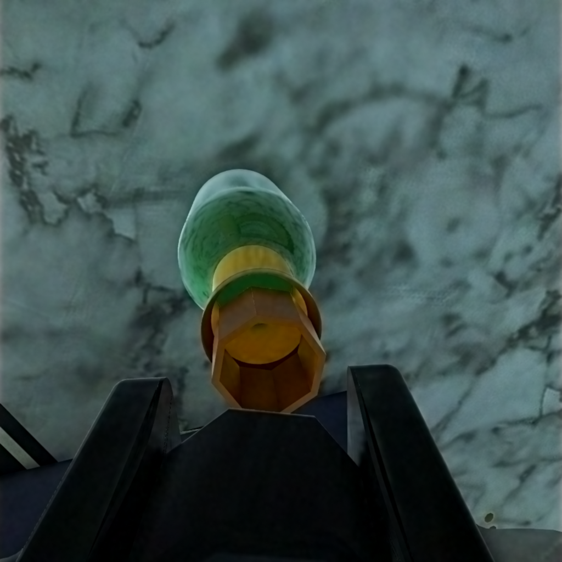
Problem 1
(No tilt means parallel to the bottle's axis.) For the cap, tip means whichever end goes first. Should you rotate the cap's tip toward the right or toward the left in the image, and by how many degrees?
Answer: Toward the left, 5°

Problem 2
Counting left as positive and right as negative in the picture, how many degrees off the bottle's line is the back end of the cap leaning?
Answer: 5°

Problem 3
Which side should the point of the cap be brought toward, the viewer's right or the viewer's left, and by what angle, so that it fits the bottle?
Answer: The viewer's left, 5°

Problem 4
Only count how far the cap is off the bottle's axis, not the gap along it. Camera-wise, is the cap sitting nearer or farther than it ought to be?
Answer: farther

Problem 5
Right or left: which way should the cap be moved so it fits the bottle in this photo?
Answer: right
